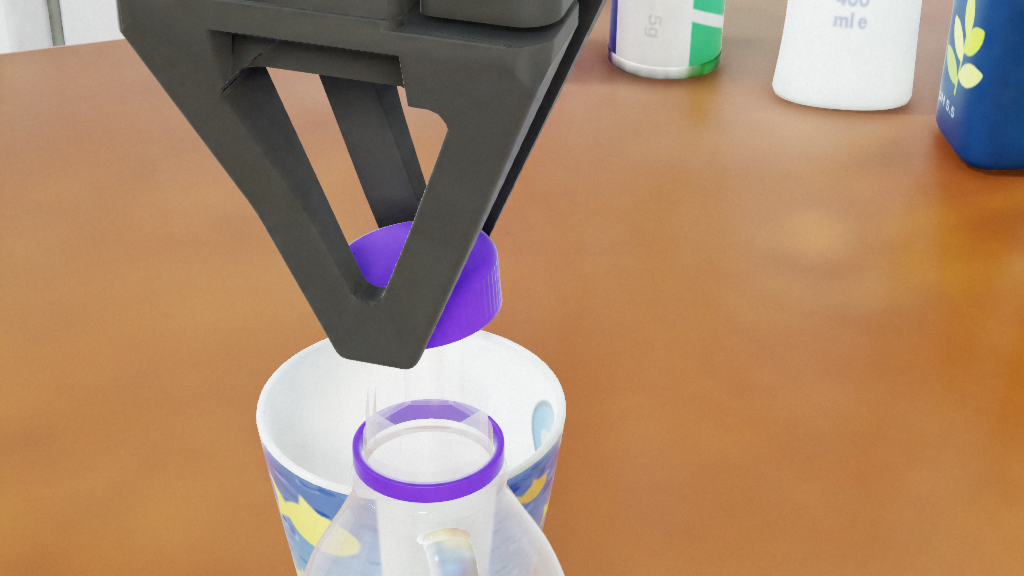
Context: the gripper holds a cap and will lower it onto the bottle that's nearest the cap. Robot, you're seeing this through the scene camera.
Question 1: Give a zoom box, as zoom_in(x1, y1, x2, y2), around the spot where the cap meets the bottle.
zoom_in(310, 220, 570, 480)
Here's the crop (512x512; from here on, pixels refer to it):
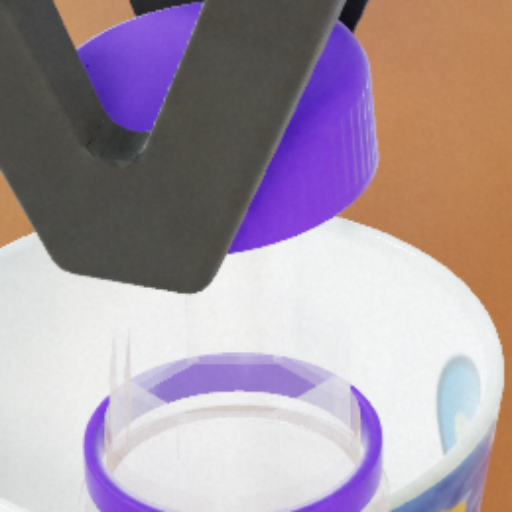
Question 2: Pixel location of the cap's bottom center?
[220, 175]
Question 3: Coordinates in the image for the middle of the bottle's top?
[231, 351]
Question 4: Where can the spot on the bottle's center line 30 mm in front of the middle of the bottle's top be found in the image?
[225, 78]
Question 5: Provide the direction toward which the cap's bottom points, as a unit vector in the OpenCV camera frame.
[0.12, 0.87, 0.48]
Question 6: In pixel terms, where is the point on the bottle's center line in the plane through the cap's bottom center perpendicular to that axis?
[227, 174]
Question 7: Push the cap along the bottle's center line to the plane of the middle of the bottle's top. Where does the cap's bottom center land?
[224, 352]
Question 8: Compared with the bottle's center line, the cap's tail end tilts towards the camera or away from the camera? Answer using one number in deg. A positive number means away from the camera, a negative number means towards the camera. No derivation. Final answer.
2
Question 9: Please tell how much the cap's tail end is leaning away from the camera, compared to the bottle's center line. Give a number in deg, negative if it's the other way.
2
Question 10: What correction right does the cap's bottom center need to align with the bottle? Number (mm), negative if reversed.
1
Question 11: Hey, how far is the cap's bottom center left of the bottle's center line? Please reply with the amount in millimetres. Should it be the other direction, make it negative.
1
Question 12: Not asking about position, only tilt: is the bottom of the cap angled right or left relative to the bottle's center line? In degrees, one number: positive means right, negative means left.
7
